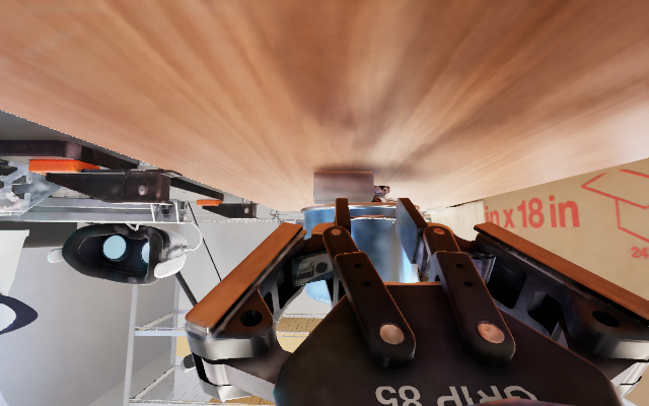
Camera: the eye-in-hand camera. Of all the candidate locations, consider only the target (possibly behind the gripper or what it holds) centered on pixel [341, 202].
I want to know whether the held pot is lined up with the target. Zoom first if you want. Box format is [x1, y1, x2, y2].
[270, 160, 430, 320]
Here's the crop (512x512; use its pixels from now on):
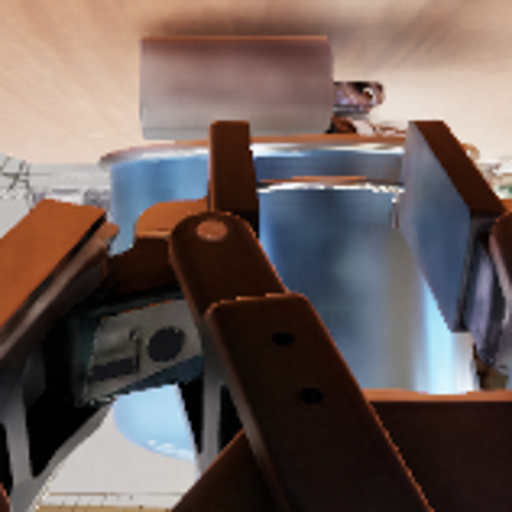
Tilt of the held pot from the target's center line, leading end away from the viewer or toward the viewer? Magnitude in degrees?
Away, 0.5°
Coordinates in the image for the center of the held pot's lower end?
[283, 156]
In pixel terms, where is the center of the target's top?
[230, 136]
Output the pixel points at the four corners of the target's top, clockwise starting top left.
[138, 129], [332, 129], [312, 142], [140, 141]
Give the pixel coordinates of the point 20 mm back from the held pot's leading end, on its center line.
[285, 234]
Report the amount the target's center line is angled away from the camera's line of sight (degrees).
83.8°
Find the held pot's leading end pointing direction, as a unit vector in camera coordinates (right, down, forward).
[-0.01, -0.99, 0.12]
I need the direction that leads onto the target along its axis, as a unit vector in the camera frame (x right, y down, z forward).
[0.00, -0.99, 0.11]
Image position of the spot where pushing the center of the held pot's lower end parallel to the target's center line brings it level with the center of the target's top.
[283, 136]
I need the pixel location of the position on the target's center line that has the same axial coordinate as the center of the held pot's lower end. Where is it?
[230, 156]
